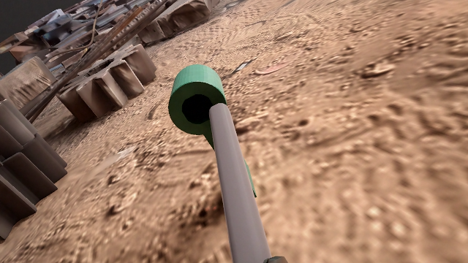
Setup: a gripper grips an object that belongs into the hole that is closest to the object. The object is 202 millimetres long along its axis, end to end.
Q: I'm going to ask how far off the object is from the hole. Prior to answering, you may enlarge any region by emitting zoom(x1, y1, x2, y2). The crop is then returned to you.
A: zoom(150, 70, 260, 180)
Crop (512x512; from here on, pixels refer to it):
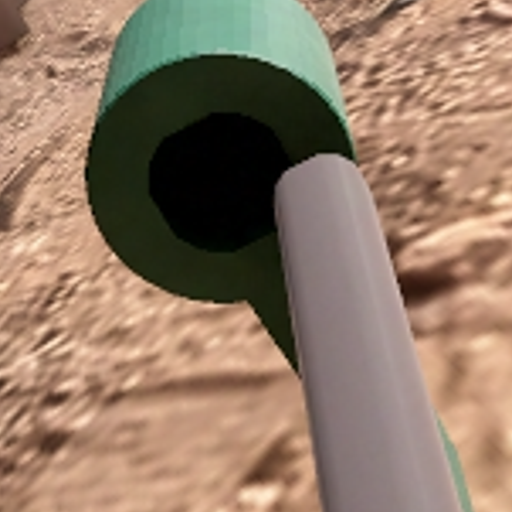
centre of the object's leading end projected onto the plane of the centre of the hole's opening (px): [317, 164]
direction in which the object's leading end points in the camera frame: [-0.15, -0.53, 0.84]
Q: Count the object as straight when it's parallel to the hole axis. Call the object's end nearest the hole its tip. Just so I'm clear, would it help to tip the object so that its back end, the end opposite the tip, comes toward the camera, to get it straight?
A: Yes
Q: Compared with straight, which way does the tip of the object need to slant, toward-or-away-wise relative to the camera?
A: Away from the camera
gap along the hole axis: 9.2 mm
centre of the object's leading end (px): [322, 198]
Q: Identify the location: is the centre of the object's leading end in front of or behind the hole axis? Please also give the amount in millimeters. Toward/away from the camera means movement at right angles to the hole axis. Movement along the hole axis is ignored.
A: 1.4 mm in front
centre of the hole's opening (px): [223, 184]
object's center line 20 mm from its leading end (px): [346, 304]
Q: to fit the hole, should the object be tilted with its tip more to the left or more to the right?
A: right
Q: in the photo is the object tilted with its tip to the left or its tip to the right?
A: left
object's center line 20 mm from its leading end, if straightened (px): [337, 286]
